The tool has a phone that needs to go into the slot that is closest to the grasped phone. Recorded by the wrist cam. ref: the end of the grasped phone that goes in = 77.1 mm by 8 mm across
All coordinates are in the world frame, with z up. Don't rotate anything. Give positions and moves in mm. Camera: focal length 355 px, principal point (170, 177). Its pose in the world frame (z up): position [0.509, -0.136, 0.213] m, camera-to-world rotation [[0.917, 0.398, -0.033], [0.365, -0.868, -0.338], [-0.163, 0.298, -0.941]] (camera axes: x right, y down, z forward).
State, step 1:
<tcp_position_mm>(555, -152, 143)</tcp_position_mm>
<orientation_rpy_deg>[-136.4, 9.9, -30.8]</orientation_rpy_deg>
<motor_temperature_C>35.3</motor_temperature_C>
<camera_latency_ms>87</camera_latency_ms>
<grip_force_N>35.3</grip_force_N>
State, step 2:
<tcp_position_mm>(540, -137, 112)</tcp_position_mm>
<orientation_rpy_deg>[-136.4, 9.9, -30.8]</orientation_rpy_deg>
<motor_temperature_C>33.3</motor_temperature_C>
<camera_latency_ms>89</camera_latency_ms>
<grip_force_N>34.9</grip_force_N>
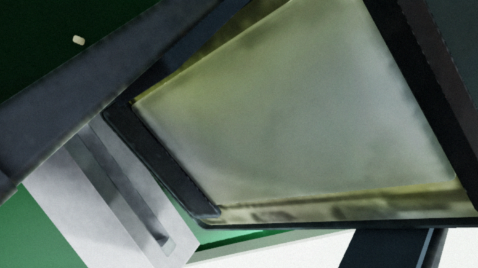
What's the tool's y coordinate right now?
-137 mm
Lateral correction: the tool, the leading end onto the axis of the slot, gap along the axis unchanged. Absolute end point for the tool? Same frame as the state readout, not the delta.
(538, -136, 113)
